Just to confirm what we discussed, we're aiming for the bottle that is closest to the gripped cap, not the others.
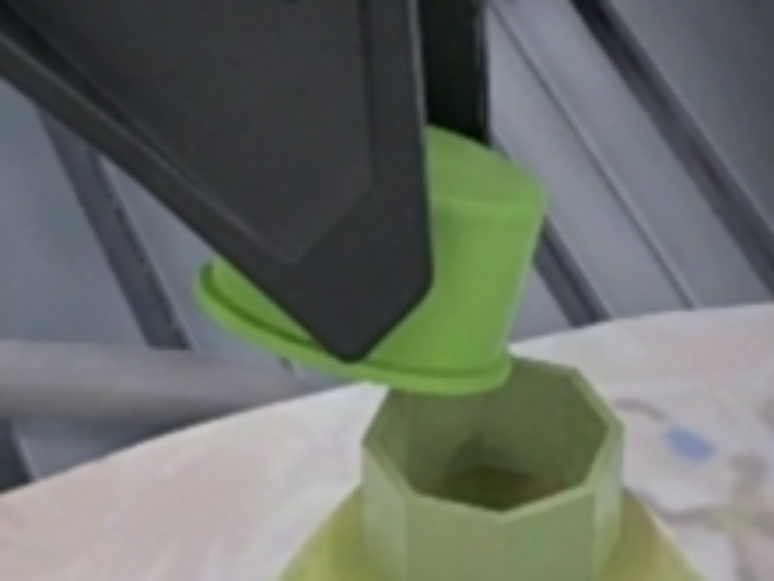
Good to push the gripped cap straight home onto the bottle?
No. Swing the gripped cap's upper end 16° left and 24° to the near side, pivoting on its leading end. Move the gripped cap 14.3 mm right and 4.5 mm to the near side. Then guide it straight on.
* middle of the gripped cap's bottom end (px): (350, 330)
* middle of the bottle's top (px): (492, 434)
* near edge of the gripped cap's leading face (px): (368, 383)
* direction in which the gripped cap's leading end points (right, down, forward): [-0.24, 0.90, 0.37]
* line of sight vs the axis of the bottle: 48°
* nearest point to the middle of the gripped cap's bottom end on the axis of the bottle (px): (493, 356)
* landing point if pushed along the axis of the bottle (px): (352, 406)
